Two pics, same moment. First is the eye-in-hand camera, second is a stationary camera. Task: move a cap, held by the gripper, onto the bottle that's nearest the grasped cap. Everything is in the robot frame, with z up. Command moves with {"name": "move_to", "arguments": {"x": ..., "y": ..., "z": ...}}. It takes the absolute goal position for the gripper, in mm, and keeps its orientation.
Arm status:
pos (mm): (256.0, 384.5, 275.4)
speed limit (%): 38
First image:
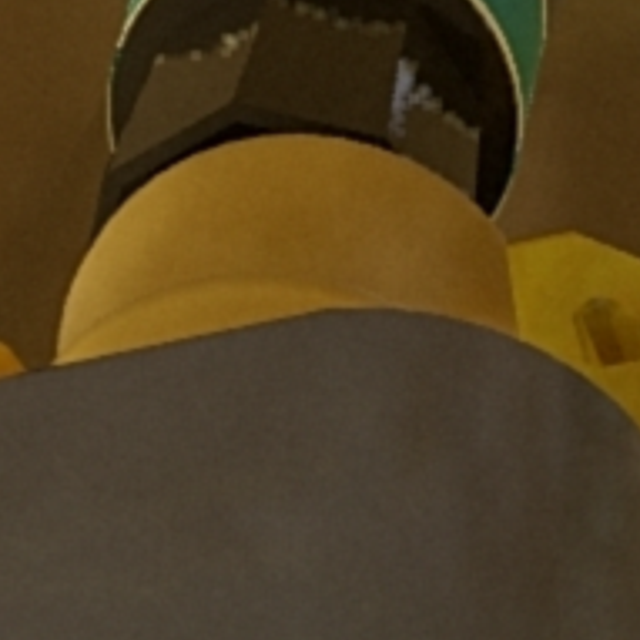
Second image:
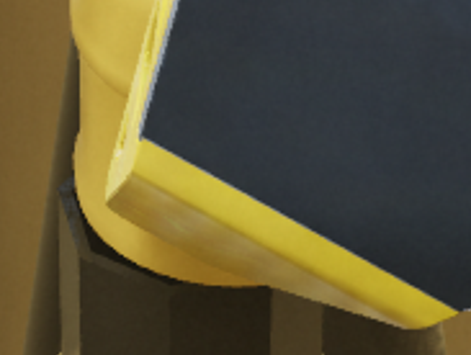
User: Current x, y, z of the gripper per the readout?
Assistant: (256.0, 384.5, 275.4)

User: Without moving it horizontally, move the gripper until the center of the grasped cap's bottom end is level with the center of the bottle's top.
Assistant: {"name": "move_to", "arguments": {"x": 256.0, "y": 384.5, "z": 273.1}}

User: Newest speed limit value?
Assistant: 38%
